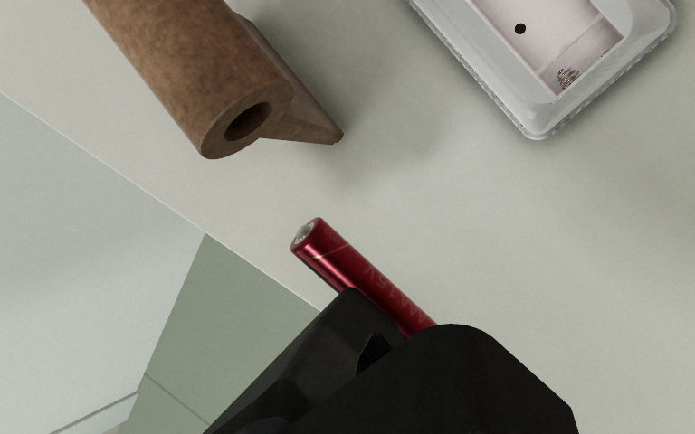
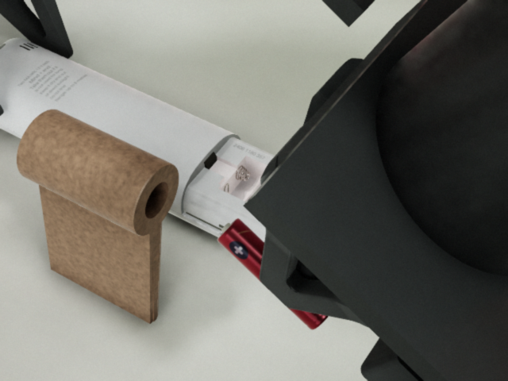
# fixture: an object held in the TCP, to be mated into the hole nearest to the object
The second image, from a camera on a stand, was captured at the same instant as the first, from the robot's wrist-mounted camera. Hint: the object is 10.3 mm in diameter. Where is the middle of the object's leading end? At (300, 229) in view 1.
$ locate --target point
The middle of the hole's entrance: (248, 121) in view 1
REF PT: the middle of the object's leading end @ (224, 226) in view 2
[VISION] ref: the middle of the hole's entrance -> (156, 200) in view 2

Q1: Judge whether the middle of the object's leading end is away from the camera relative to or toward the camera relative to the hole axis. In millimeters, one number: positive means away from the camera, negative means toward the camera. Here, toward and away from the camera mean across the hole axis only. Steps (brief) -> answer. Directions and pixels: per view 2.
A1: View 2: leading end at (224, 226), hole at (156, 200)
View 1: leading end at (300, 229), hole at (248, 121)
Let g be the gap along the axis, d the offset away from view 2's camera, and s the offset downward in view 2
s ≈ -2.2 mm
In view 2 it looks 23.3 mm out along the axis: 0.91 g + 0.42 d = 23.3
In view 1 it looks -5.8 mm across the axis (right is positive): 0.85 d - 0.53 s = -5.8
Solving: g = 29.4 mm, d = -8.2 mm
Final answer: -8.2
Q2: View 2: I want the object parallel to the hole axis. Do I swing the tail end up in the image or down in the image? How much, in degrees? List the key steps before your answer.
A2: Leading end at (224, 226)
30 mm back along its center line: (291, 289)
If it were straight, that would be at (305, 265)
The difference has a component of 28.3 px down in the image
At about 3.14 px/mm, that's 28.3 / 3.14 = 9.0 mm
Its tail end leans asin(9.0 / 30) = 17° that way, so its leading end points up in the image
Final answer: up, 17 degrees
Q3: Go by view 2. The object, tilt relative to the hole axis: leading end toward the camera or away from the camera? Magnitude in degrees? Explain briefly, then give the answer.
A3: If it were straight, the object would be seen about 70° from end-on
It's seen about 92° from end-on
Its tail end leans 92 - 70 = 22° away from the camera, so its leading end points toward the camera
Final answer: toward, 22 degrees
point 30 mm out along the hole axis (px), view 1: (326, 219)
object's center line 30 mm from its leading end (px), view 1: (394, 313)
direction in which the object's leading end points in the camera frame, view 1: [-0.70, -0.65, -0.28]
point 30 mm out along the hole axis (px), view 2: (230, 236)
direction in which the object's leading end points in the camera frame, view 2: [-0.72, -0.69, -0.04]
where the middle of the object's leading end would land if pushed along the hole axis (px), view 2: (150, 190)
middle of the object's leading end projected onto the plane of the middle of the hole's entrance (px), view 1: (222, 129)
